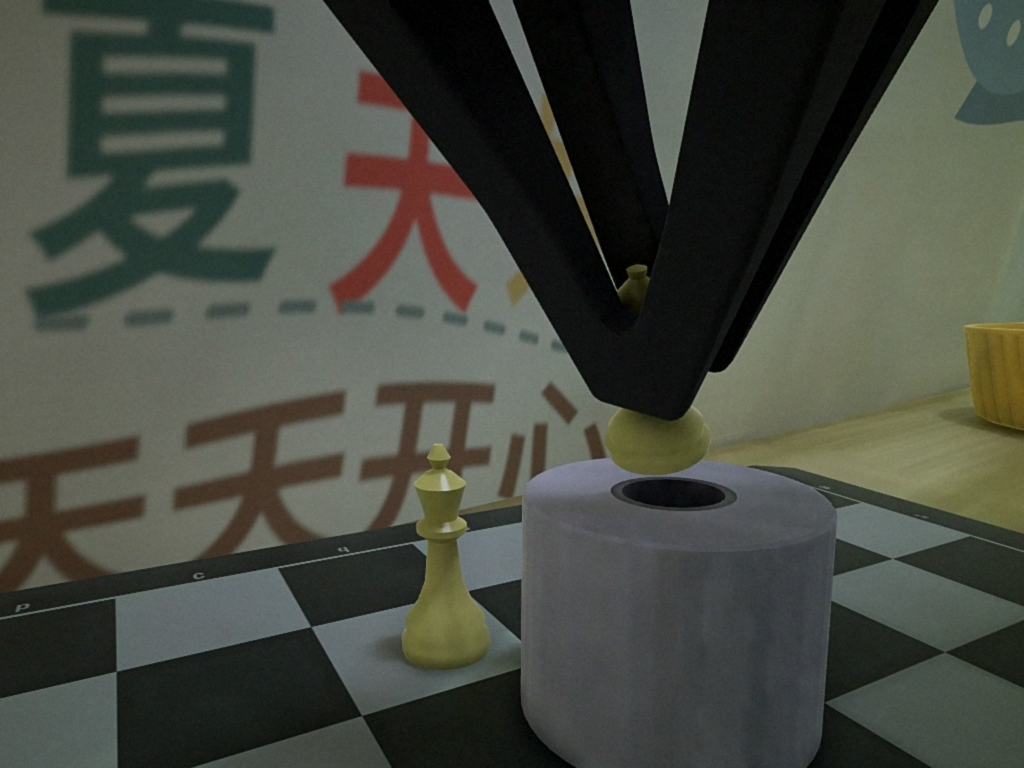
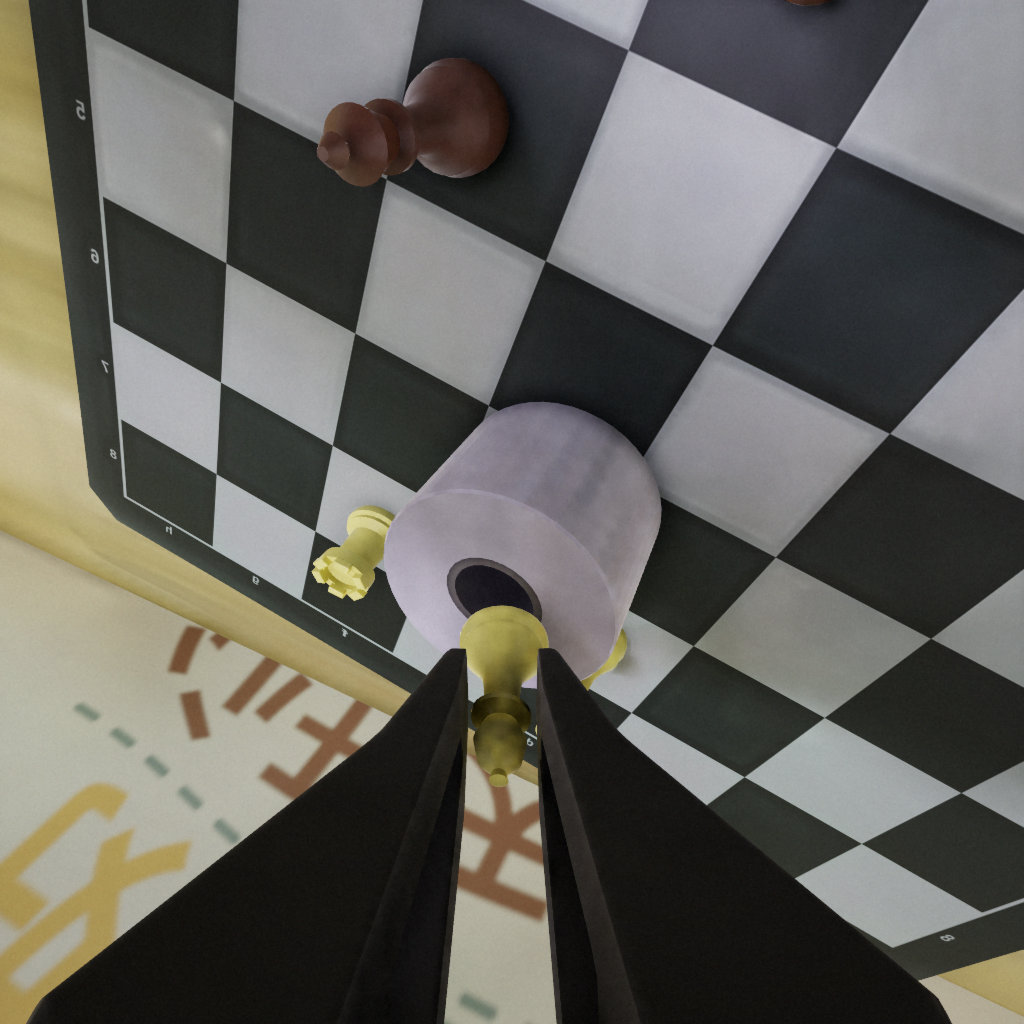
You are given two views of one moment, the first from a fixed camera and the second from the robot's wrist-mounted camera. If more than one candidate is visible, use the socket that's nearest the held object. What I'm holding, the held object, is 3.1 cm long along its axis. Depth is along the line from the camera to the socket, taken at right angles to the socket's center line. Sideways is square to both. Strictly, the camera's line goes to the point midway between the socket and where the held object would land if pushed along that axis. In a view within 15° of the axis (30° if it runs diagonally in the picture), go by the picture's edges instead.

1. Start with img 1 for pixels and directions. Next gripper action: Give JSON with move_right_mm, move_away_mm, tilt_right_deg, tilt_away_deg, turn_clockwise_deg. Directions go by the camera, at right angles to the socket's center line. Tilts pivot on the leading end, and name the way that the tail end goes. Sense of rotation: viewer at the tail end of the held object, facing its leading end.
{"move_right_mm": 2.7, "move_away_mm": 5.7, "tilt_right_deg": 5, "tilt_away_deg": 23, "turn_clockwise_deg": 0}
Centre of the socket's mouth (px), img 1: (673, 492)
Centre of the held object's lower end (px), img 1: (658, 445)
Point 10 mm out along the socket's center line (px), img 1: (675, 435)
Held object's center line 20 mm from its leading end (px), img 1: (649, 336)
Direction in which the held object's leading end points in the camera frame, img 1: [0.16, 0.85, 0.50]
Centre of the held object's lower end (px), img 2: (504, 638)
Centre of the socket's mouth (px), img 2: (493, 599)
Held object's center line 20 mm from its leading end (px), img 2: (503, 719)
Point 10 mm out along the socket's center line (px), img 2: (472, 632)
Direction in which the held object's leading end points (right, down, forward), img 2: [-0.01, -0.50, 0.87]
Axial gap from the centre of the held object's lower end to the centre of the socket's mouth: 0.9 cm
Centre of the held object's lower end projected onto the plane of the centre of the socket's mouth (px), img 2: (522, 606)
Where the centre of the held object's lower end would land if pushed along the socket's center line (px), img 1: (656, 501)

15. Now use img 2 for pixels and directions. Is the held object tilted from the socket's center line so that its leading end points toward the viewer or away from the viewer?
Away

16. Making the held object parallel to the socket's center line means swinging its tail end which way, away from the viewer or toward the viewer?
Away
